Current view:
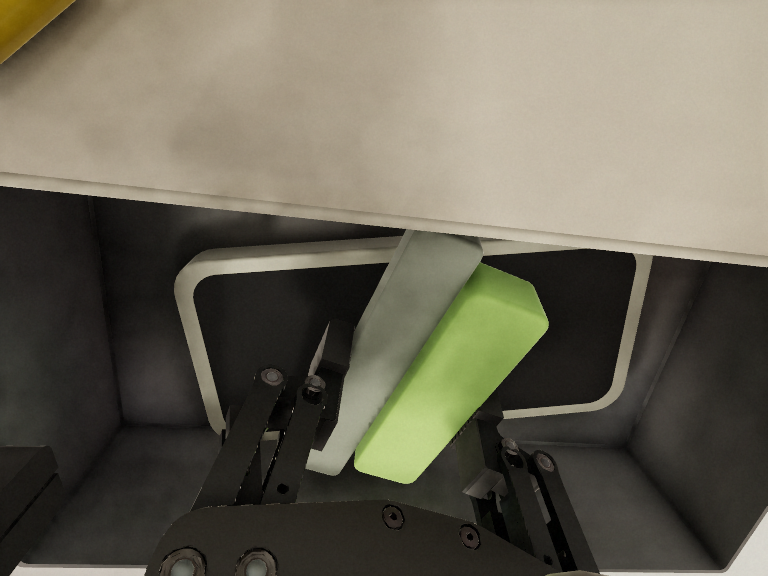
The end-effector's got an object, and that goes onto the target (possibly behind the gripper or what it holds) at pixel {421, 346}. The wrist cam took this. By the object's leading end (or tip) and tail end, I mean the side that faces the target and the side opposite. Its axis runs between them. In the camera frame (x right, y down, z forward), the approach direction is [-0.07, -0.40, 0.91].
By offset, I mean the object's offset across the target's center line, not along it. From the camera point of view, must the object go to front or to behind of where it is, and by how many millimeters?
To behind, 7.3 mm

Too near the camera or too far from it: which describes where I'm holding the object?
Too near the camera.

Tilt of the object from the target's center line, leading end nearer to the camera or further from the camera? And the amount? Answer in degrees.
Nearer, 10°

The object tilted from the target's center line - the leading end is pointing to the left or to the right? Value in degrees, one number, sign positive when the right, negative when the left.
9

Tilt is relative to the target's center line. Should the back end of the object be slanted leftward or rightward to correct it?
It should be slanted rightward.

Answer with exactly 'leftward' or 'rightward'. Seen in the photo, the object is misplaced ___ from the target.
leftward

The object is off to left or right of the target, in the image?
Left

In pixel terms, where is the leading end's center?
(403, 367)

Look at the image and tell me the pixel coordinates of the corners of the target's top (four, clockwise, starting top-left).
(163, 263), (662, 228), (621, 410), (213, 447)

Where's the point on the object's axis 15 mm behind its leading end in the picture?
(403, 407)

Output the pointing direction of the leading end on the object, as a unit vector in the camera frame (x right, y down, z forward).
[0.04, -0.58, 0.81]

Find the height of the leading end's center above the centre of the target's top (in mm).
20.8 mm

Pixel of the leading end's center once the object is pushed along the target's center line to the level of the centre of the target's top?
(396, 334)

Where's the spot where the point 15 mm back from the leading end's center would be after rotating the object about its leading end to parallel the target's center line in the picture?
(410, 398)

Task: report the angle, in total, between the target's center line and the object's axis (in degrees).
14°
